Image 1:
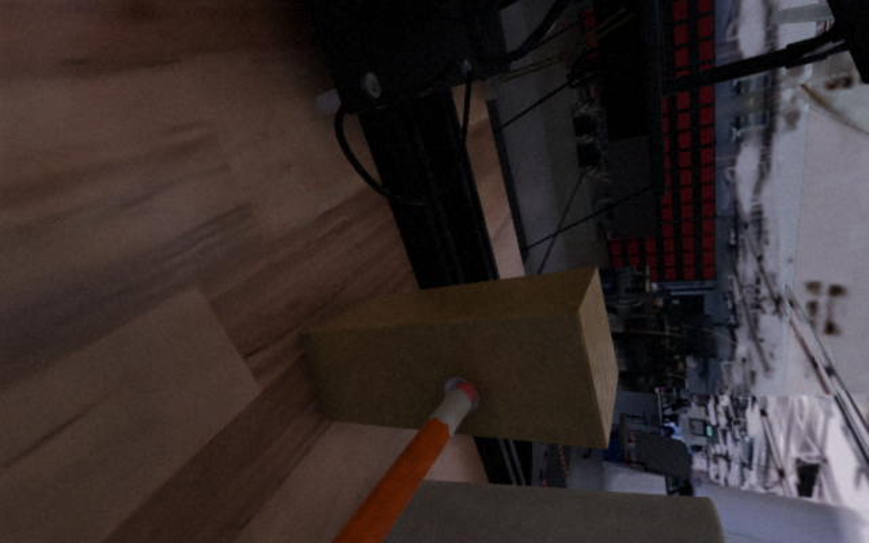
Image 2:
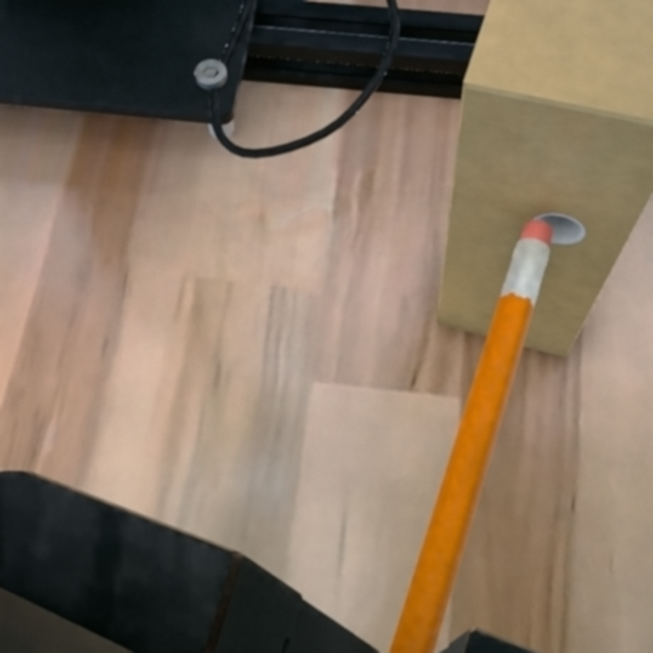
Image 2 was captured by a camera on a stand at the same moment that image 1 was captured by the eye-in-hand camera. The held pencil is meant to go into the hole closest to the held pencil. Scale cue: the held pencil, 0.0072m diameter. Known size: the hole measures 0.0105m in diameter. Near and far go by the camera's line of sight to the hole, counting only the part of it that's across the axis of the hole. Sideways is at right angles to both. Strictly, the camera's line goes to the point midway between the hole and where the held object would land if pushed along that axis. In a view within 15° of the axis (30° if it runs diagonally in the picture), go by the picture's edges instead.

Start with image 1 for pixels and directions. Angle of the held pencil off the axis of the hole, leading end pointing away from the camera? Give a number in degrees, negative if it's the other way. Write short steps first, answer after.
Leading end at [467, 390]
30 mm back along its center line: [416, 460]
If it were straight, that would be at [413, 463]
The difference has a component of 4.0 px toward the camera
At about 2.85 px/mm, that's 4.0 / 2.85 = 1.4 mm
Its rear end leans asin(1.4 / 30) = 3° that way, so its leading end points away from the camera
Answer: +3

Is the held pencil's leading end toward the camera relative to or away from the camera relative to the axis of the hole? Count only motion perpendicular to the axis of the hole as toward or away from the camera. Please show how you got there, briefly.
Image 1: leading end at [467, 390], hole at [461, 394]
Image 2: leading end at [539, 226], hole at [557, 229]
Let g be the gap along the axis, d the offset away from image 1's camera, and s the offset to the right in image 1
s ≈ 0.6 mm
In image 1 it looks -2.1 mm out along the axis: 0.68 g + 0.73 d = -2.1
In image 2 it looks -3.7 mm across the axis (right is positive): 0.67 d + 0.74 s = -3.7
Solving: g = 3.6 mm, d = -6.2 mm
Answer: Toward

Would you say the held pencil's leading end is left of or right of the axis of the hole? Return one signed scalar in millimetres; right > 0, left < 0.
+0.6
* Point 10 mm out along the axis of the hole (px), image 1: [446, 414]
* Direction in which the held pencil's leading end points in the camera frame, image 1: [0.45, -0.26, 0.85]
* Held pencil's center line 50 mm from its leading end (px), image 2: [475, 440]
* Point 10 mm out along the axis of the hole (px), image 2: [547, 268]
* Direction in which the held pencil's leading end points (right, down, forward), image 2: [0.35, -0.85, 0.39]
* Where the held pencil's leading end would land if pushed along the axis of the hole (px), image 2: [543, 213]
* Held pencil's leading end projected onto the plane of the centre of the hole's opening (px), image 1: [471, 383]
